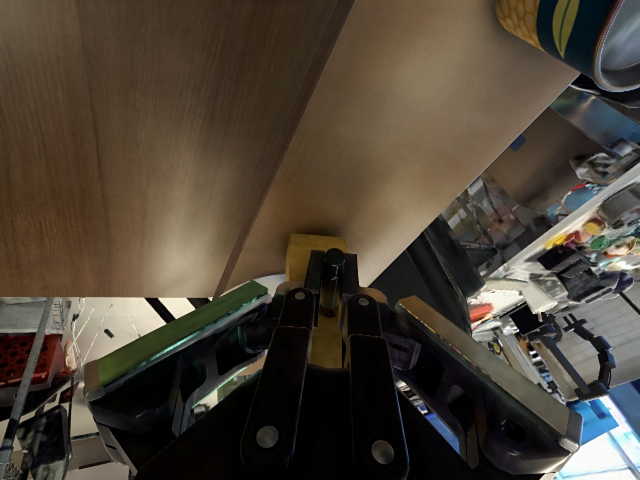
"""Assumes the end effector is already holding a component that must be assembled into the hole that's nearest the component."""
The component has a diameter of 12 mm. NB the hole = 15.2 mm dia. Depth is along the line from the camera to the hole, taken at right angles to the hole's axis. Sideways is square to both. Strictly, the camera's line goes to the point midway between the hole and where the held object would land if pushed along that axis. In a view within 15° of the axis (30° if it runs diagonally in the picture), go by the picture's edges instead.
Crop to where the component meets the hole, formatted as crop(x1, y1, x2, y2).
crop(290, 240, 400, 350)
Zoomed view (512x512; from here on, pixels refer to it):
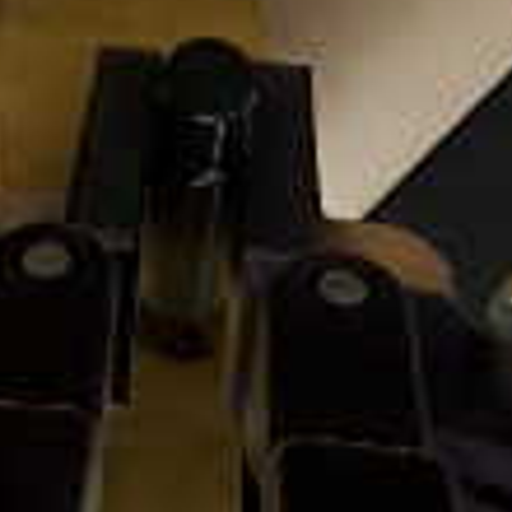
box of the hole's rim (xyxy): [122, 256, 236, 362]

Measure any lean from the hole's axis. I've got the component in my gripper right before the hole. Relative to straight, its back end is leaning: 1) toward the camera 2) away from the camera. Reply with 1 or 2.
1

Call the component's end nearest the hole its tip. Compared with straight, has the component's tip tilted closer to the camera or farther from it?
Farther from the camera.
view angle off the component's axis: 21.2 degrees
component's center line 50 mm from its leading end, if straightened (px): [282, 40]
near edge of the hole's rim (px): [159, 356]
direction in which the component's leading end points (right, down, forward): [-0.02, 0.53, 0.85]

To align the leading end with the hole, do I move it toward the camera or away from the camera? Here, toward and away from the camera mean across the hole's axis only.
toward

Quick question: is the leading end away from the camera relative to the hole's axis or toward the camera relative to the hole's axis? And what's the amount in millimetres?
away, 2.7 mm
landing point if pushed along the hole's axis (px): [180, 288]

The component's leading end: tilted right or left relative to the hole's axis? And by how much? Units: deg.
right, 5.6 degrees

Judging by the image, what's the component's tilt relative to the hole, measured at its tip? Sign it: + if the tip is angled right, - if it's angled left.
5.6°
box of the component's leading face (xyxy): [138, 235, 229, 323]
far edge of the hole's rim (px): [198, 261]
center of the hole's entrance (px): [179, 307]
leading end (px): [184, 278]
